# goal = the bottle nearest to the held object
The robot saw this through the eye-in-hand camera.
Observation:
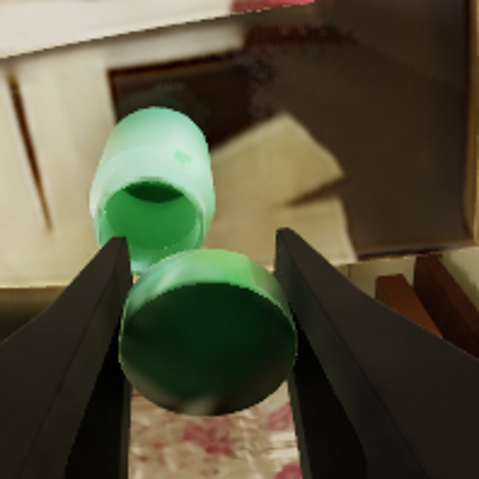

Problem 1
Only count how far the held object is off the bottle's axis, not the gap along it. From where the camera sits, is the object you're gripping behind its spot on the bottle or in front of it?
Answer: Behind

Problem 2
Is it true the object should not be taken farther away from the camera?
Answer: Yes

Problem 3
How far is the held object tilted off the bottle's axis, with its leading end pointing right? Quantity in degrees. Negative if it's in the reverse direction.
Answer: 0

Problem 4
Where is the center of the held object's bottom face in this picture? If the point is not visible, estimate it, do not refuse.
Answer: [206, 318]

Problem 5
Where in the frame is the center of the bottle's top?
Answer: [149, 229]

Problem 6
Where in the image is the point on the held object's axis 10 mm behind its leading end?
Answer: [208, 353]

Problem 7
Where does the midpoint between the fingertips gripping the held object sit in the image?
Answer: [202, 256]

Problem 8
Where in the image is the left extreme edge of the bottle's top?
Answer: [92, 228]

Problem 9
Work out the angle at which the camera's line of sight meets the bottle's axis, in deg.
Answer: 27 deg

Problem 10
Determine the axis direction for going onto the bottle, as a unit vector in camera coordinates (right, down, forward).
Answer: [-0.06, -0.33, 0.94]

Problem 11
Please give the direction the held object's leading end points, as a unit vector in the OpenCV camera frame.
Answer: [-0.06, -0.34, 0.94]

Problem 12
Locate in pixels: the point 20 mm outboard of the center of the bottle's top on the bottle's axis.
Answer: [145, 277]

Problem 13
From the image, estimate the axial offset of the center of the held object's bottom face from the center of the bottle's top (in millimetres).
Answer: 27.7 mm

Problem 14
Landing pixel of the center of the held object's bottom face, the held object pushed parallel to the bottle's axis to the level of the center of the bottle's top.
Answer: [200, 245]
